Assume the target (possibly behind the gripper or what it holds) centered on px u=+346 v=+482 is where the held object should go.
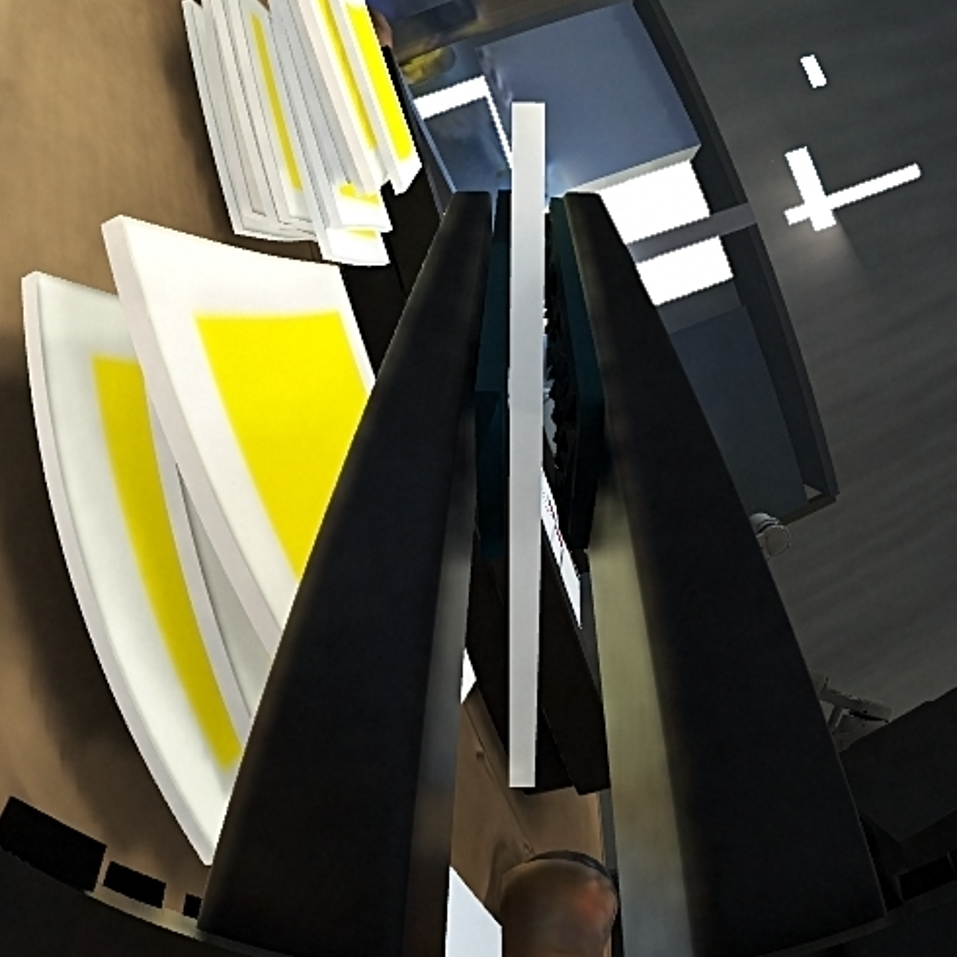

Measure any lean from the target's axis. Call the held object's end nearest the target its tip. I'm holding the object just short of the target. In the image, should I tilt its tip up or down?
Down

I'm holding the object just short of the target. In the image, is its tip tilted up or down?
Up
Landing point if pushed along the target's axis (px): [343, 479]
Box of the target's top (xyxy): [121, 217, 458, 839]

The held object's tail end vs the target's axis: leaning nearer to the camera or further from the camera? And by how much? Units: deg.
Further, 5°

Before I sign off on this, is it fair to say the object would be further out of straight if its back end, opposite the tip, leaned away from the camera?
Yes

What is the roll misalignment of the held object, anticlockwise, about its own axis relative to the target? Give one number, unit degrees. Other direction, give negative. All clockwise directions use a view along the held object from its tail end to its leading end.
2
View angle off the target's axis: 68°

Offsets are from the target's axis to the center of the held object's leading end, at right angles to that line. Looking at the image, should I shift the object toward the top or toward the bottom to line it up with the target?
Shift it toward the bottom of the image.

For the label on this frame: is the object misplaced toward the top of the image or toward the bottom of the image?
Top
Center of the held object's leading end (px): [512, 429]
